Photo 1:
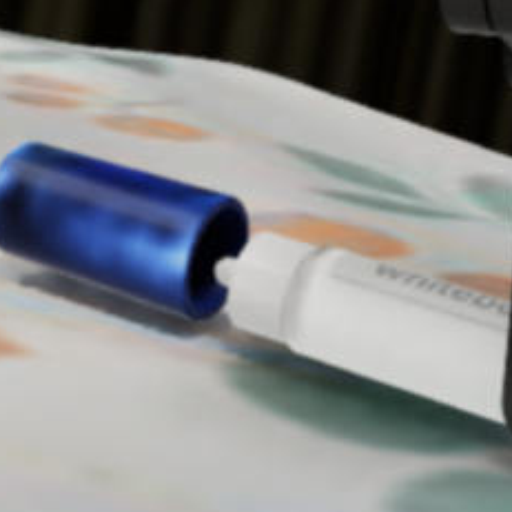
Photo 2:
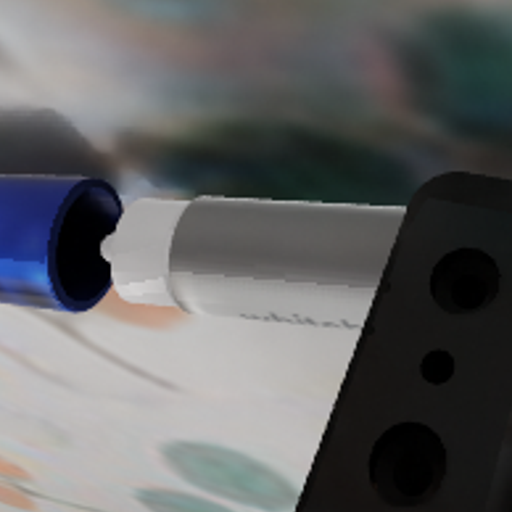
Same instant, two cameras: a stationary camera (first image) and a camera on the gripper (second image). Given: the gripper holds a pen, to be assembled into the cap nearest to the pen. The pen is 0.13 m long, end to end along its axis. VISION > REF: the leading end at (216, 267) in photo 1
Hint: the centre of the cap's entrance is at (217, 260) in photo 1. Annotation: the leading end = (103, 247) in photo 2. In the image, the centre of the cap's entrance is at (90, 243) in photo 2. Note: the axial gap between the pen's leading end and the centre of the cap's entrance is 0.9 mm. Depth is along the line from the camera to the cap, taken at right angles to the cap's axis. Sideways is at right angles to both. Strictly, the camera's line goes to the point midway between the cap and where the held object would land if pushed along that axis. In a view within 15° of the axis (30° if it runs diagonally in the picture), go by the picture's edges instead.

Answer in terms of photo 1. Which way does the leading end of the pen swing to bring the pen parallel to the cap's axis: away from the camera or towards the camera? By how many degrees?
0 deg
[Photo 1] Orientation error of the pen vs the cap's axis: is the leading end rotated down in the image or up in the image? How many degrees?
0 deg
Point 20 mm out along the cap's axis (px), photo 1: (358, 304)
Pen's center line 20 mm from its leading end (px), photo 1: (358, 313)
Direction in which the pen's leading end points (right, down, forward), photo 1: [-0.84, -0.30, 0.45]
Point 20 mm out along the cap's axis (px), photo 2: (229, 254)
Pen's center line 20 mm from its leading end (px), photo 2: (242, 257)
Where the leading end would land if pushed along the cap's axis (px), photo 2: (97, 246)
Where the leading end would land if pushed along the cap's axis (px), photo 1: (210, 265)
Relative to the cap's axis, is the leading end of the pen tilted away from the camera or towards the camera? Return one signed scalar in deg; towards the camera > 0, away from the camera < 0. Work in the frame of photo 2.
0
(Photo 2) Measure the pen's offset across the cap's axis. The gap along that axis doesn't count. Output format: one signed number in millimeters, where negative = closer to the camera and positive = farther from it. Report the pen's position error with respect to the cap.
1.7
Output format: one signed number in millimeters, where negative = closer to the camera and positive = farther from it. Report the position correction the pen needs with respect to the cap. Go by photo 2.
-1.7
